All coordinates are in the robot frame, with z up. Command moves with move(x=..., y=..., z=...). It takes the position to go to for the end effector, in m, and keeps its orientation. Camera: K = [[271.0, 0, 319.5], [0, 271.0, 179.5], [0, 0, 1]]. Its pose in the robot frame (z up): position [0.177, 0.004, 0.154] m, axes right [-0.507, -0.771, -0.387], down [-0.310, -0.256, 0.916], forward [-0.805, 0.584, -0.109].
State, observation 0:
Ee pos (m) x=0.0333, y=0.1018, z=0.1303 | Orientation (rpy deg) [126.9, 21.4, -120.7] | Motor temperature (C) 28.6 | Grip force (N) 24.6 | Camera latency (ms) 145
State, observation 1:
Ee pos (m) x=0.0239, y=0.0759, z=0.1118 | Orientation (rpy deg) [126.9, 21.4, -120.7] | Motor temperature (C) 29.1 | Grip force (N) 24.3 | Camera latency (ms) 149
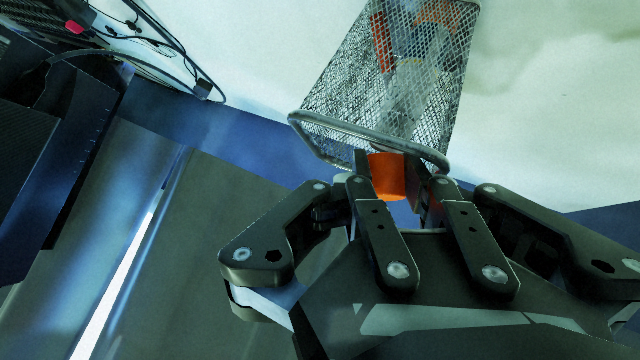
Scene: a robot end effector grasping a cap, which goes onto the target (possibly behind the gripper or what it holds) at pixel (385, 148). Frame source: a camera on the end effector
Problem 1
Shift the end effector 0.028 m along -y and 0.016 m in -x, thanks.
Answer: move(x=0.0079, y=0.0479, z=0.1118)
